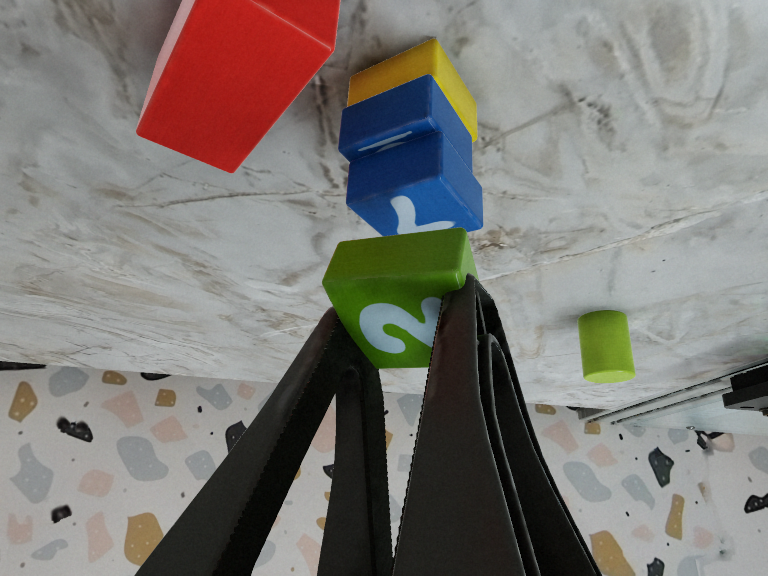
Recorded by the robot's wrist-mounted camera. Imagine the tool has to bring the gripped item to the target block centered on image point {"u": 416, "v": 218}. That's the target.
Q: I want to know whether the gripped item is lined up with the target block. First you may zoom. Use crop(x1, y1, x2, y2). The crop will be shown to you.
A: crop(210, 50, 610, 450)
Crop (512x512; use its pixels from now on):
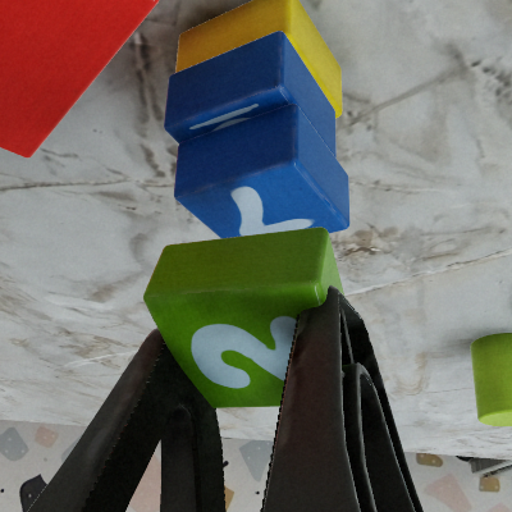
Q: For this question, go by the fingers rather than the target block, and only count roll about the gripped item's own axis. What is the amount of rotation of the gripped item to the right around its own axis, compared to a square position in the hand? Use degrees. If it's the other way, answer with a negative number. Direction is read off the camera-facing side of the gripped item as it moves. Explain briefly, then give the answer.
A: Across its leading end, its midline runs from (189, 302) to (345, 289)
Square in the fingers, that would run from (195, 312) to (340, 278)
So it's rolled about 11° to the right
Answer: 11
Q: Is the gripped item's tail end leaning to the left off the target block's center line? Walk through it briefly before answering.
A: Leading end at (264, 296)
10 mm back along its center line: (254, 337)
If it were straight, that would be at (262, 349)
The difference has a component of 8.9 px to the left
At about 5.94 px/mm, that's 8.9 / 5.94 = 1.5 mm
Its tail end leans asin(1.5 / 10) = 9° that way, so its leading end points to the right
Answer: Yes
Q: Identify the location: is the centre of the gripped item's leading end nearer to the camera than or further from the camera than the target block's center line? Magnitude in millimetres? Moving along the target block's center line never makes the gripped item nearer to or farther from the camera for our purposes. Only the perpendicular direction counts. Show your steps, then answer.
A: Leading end at (264, 296), target block at (264, 215)
Gap along the axis ≈ 24.4 mm
Pushed straight on, it lands at (267, 180)
Its miss has a component of 34.9 px nearer to the camera
Scale that way ≈ 2.74 px/mm
Offset = 34.9 / 2.74 = 12.7 mm
Answer: Nearer, 12.7 mm
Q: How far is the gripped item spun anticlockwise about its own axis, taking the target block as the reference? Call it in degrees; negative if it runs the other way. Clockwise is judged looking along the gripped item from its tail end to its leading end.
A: -11
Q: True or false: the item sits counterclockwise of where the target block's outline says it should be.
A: False.
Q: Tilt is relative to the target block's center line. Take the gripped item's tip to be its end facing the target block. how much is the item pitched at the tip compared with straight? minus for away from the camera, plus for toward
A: -22°
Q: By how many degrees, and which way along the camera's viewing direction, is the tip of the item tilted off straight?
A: 22° away from the camera
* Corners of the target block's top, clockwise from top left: (170, 199), (294, 160), (353, 230), (240, 257)
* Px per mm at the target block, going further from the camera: 2.5
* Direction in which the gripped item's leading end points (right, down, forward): [0.21, -0.69, 0.69]
